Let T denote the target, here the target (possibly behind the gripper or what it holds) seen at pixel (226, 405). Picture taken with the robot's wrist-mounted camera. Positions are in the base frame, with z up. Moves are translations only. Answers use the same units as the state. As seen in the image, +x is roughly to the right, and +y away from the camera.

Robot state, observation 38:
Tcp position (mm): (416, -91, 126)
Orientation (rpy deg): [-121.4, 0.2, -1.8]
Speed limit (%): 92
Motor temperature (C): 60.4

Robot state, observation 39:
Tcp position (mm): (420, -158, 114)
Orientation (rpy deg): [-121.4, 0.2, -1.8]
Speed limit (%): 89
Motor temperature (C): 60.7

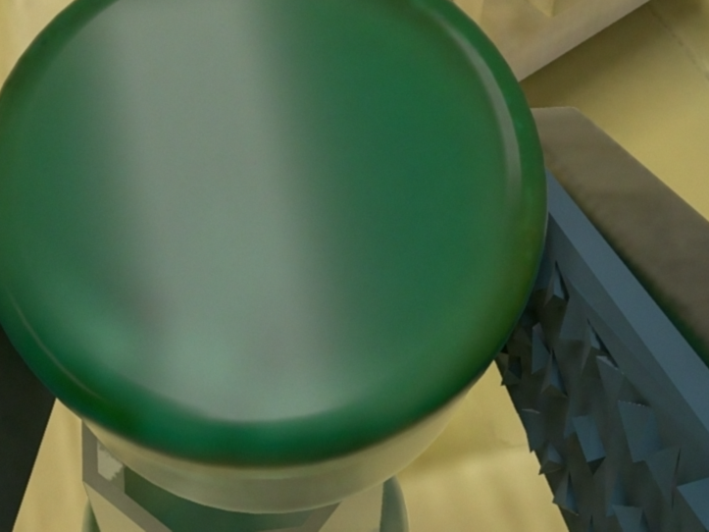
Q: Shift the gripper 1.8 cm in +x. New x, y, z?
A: (438, -158, 114)
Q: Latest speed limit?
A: 89%
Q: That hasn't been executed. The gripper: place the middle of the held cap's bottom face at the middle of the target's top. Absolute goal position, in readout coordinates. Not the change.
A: (416, -158, 95)
